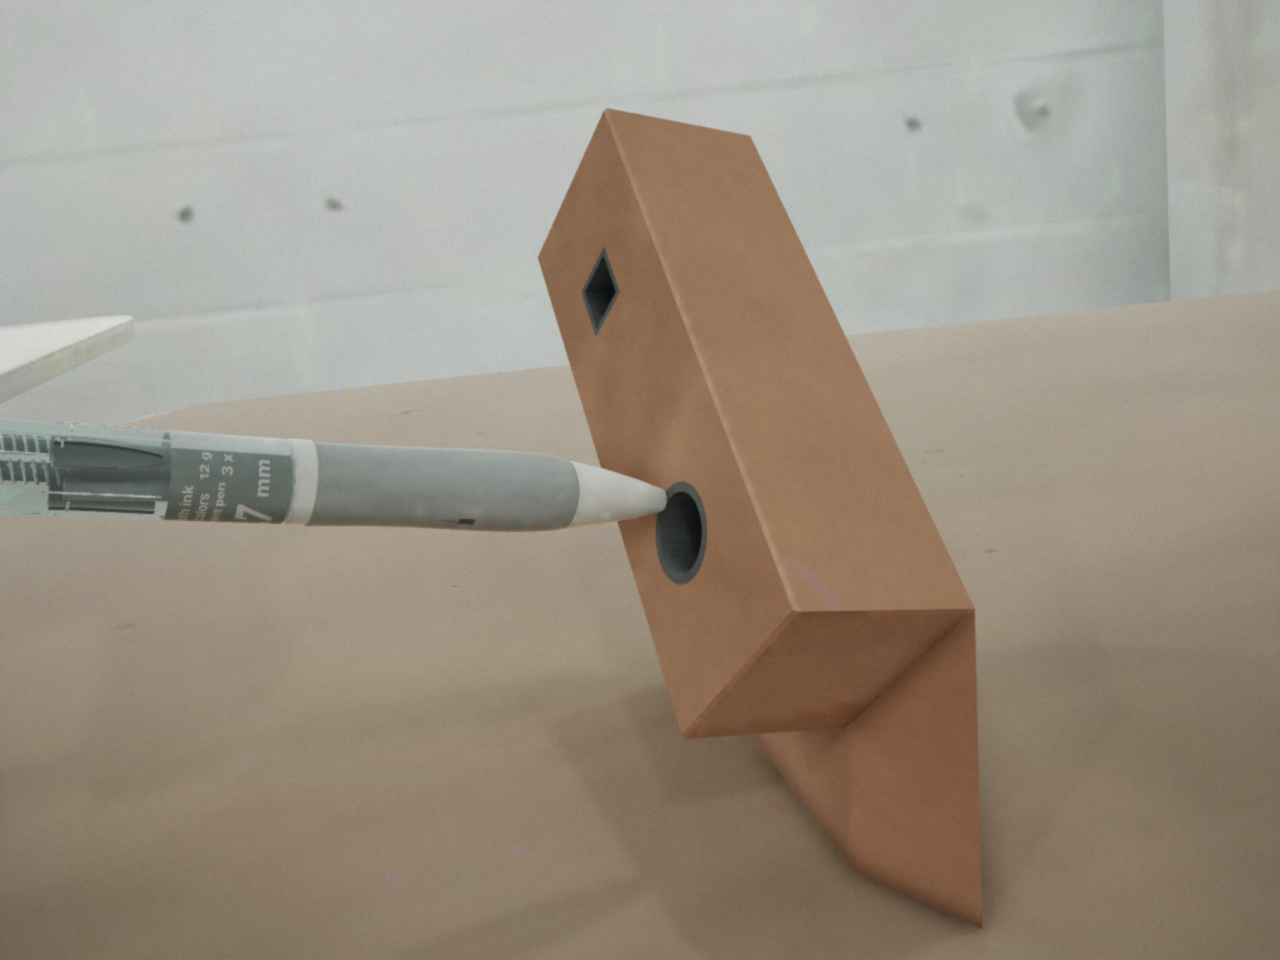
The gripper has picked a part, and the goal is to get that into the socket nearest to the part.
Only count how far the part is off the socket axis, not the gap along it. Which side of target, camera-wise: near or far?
Far.
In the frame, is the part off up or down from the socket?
up
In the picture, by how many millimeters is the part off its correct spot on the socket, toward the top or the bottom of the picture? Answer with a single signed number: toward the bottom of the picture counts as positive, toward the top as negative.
-4.6 mm
